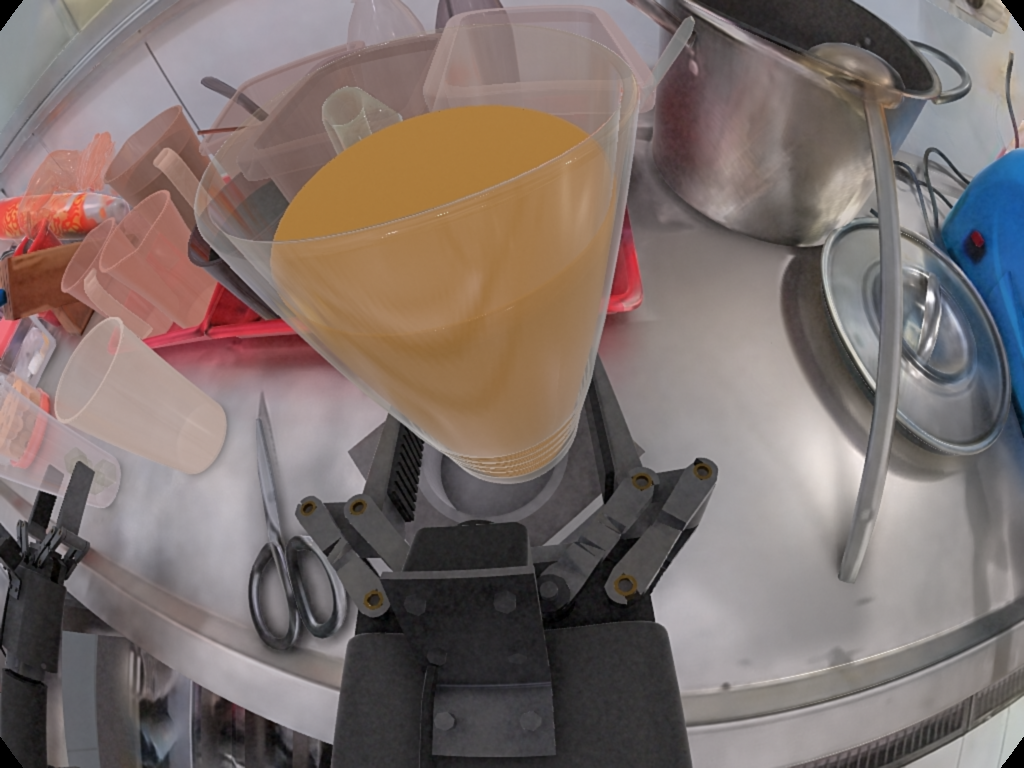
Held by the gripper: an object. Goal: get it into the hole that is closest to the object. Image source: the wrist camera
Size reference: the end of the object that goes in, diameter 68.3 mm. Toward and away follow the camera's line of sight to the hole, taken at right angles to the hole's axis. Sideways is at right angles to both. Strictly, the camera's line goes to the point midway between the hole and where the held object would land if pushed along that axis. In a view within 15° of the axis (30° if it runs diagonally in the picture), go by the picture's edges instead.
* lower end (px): (509, 419)
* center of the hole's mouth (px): (487, 447)
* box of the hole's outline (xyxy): [421, 384, 557, 516]
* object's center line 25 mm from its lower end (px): (502, 397)
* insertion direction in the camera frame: [0.14, 0.45, 0.88]
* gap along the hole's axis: 14.8 mm
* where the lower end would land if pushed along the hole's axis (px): (513, 430)
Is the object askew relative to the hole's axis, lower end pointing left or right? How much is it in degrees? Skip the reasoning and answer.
1° left
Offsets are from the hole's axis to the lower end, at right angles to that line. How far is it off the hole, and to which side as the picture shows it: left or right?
15.7 mm to the right
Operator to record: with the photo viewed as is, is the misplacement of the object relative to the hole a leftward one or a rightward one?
Rightward
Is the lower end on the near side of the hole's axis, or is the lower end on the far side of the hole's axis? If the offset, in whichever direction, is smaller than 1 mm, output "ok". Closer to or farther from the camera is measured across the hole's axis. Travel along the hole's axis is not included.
far side
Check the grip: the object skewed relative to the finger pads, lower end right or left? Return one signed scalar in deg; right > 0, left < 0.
0
